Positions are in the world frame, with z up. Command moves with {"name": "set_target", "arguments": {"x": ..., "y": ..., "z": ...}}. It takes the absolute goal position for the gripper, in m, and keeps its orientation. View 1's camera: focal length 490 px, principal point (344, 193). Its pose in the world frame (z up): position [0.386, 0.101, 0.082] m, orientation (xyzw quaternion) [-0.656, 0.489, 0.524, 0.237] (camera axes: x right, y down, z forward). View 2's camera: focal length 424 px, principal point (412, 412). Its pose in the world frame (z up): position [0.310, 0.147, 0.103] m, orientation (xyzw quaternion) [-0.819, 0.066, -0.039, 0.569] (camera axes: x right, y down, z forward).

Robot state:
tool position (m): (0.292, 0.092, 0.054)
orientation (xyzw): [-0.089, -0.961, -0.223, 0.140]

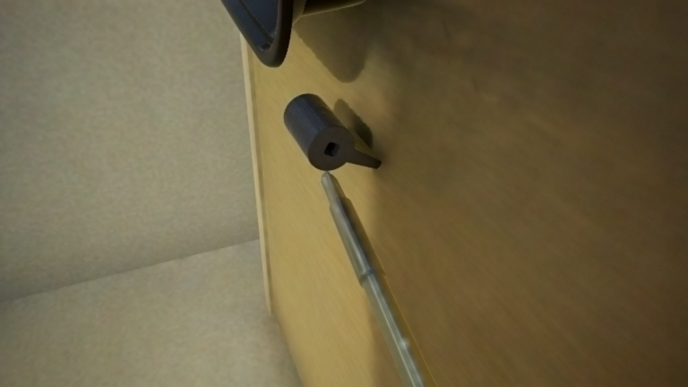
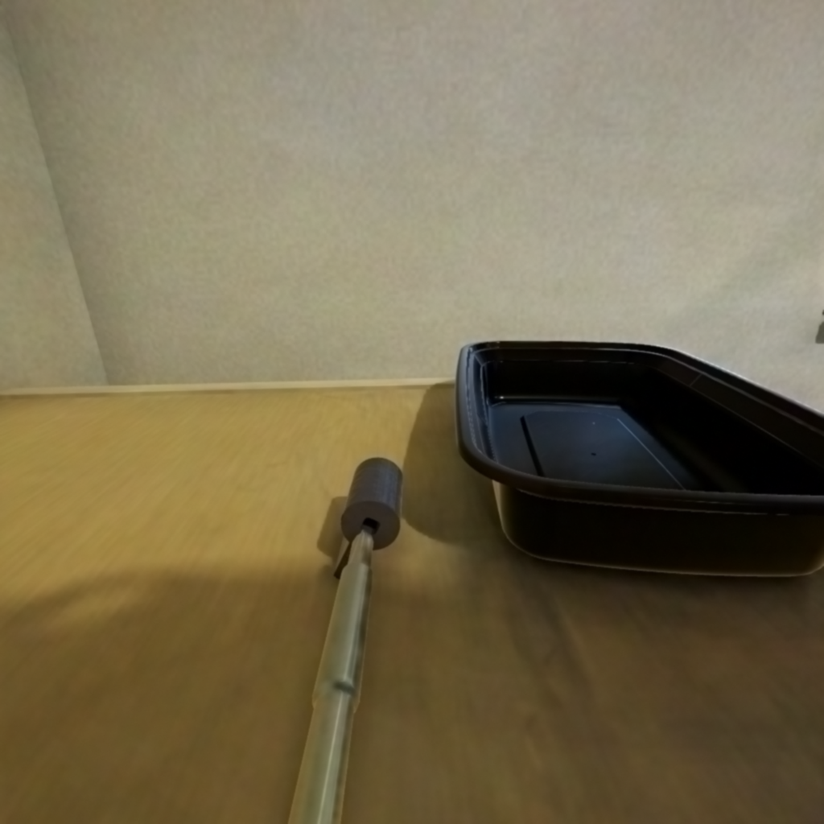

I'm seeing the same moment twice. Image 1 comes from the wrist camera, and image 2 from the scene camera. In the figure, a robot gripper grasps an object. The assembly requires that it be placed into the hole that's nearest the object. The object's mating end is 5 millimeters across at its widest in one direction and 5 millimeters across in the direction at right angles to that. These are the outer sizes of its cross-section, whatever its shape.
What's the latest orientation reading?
[-0.089, -0.961, -0.223, 0.140]
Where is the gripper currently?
(0.292, 0.092, 0.054)
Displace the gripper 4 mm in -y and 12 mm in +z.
{"name": "set_target", "arguments": {"x": 0.292, "y": 0.088, "z": 0.066}}
